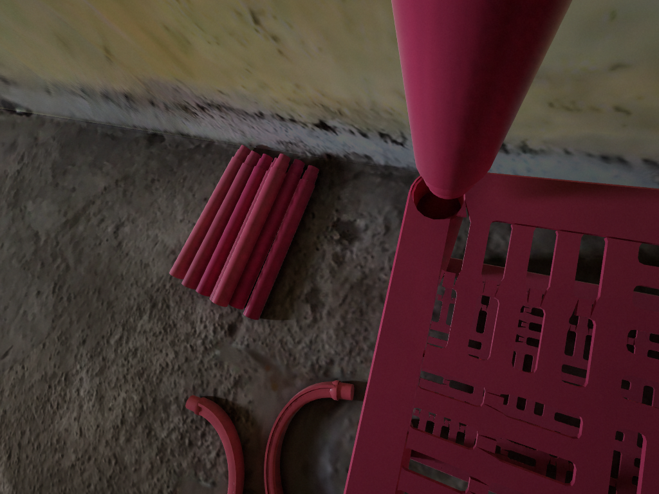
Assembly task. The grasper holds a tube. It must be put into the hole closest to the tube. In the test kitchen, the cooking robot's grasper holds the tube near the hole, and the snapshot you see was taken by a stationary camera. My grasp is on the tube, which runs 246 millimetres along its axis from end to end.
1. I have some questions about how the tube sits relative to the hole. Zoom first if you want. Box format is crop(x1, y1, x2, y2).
crop(340, 50, 560, 270)
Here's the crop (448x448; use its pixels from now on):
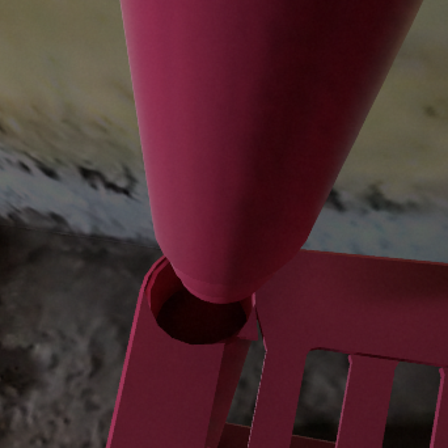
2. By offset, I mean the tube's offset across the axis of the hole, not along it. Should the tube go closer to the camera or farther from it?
Closer
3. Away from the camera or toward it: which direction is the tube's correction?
Toward the camera.
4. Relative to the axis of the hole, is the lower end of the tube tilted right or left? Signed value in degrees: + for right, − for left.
0
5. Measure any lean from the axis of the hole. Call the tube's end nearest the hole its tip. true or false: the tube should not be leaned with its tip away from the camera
true
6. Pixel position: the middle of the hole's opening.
(201, 296)
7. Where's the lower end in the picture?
(223, 259)
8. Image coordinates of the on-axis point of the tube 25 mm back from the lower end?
(231, 210)
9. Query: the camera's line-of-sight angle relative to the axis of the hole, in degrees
19 degrees
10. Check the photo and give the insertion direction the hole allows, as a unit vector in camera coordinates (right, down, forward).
[0.31, 0.18, 0.93]
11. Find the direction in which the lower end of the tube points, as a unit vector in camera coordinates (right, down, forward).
[0.31, 0.11, 0.94]
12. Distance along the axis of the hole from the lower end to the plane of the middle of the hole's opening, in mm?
11 mm
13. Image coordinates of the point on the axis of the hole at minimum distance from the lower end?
(201, 279)
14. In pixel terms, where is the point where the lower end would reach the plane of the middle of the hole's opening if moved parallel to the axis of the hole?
(221, 278)
